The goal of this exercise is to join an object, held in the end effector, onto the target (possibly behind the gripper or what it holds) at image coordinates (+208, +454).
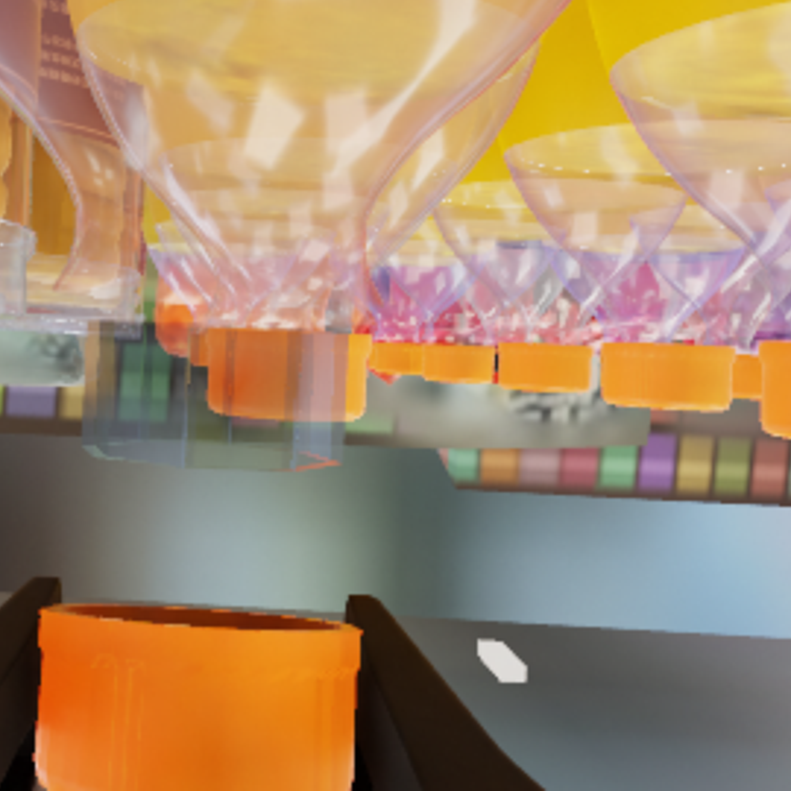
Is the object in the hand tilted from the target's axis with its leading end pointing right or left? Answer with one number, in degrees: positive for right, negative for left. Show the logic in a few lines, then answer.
Leading end at (200, 617)
10 mm back along its center line: (195, 724)
If it were straight, that would be at (195, 719)
The difference has a component of 0.6 px left
At about 10.27 px/mm, that's 0.6 / 10.27 = 0.1 mm
Its tail end leans asin(0.1 / 10) = 1° that way, so its leading end points right
=> 1
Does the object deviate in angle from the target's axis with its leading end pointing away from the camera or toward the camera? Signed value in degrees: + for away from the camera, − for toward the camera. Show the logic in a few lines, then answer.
Leading end at (200, 617)
10 mm back along its center line: (195, 724)
If it were straight, that would be at (195, 719)
The difference has a component of 7.1 px toward the camera
At about 3.66 px/mm, that's 7.1 / 3.66 = 1.9 mm
Its tail end leans asin(1.9 / 10) = 11° that way, so its leading end points away from the camera
=> 11
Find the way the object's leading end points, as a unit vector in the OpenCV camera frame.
[0.06, -0.98, 0.21]
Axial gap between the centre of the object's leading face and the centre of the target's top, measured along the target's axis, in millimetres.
16.0 mm
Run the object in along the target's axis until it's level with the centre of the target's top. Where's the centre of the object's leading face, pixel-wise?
(208, 454)
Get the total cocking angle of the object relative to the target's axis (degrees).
11°
